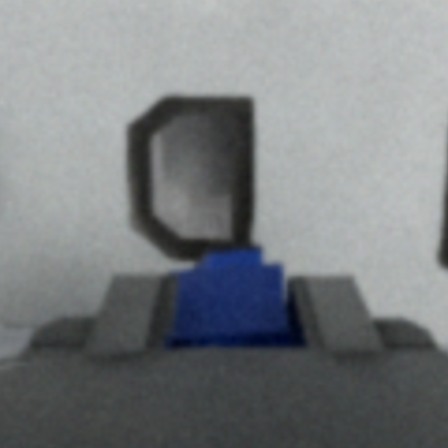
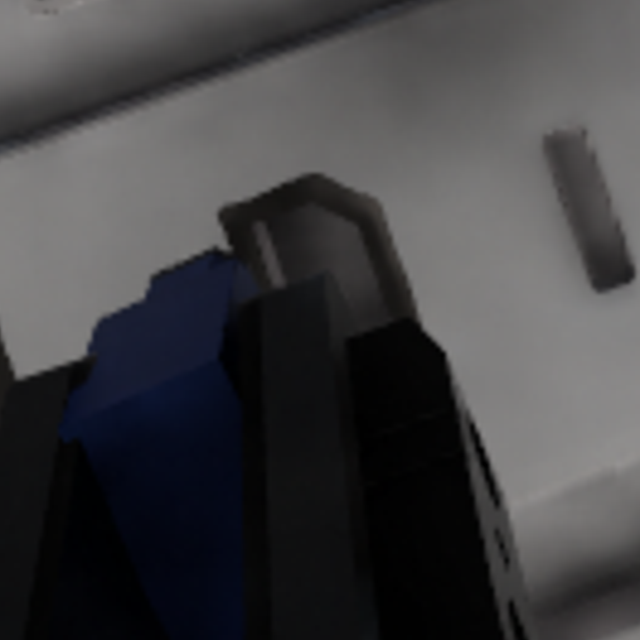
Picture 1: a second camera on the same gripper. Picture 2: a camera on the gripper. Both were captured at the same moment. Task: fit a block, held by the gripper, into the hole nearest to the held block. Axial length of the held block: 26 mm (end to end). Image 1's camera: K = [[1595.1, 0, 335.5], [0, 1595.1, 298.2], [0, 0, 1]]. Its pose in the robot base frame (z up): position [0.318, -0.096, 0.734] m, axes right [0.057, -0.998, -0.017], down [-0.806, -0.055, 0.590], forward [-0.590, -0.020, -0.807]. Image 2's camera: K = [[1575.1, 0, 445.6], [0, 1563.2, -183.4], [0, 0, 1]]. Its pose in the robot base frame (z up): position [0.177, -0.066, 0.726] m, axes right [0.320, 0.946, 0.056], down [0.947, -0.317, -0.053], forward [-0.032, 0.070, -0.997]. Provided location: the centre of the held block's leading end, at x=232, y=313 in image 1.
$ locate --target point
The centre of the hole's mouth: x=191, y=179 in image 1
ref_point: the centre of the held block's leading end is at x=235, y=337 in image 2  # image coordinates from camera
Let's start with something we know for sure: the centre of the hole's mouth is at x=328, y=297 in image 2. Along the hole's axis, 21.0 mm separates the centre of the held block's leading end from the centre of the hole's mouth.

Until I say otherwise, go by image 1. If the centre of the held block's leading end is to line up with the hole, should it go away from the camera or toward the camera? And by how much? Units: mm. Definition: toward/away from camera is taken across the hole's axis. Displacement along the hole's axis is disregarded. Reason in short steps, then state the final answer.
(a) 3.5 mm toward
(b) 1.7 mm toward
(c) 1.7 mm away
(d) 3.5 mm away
Image 1: leading end at x=232, y=313, hole at x=191, y=179
Image 2: leading end at x=235, y=337, hole at x=328, y=297
Let g be the gap along the axis, d the offset away from image 1's camera, and s the offset to the right in image 1
s ≈ 6.9 mm
In image 1 it looks 14.1 mm out along the axis: 0.54 g + 0.84 d - 0.03 s = 14.1
In image 2 it looks 3.7 mm out along the axis: 0.24 g - 0.93 d + 0.28 s = 3.7
Solving: g = 21.0 mm, d = 3.5 mm
Answer: a

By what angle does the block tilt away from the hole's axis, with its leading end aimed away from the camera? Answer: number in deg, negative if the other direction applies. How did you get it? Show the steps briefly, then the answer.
Leading end at x=232, y=313
10 mm back along its center line: x=233, y=353
If it were straight, that would be at x=226, y=368
The difference has a component of 14.3 px toward the camera
At about 7.25 px/mm, that's 14.3 / 7.25 = 2.0 mm
Its rear end leans asin(2.0 / 10) = 12° that way, so its leading end points away from the camera
Answer: 12
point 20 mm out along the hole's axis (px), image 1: x=175, y=274
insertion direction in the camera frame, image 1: [0.02, -0.59, 0.81]
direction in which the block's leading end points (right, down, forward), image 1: [-0.06, -0.43, 0.90]
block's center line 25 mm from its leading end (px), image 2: x=205, y=508
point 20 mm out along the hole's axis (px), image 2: x=324, y=356
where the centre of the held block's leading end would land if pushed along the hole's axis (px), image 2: x=251, y=278
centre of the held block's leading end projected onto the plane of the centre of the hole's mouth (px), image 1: x=244, y=212
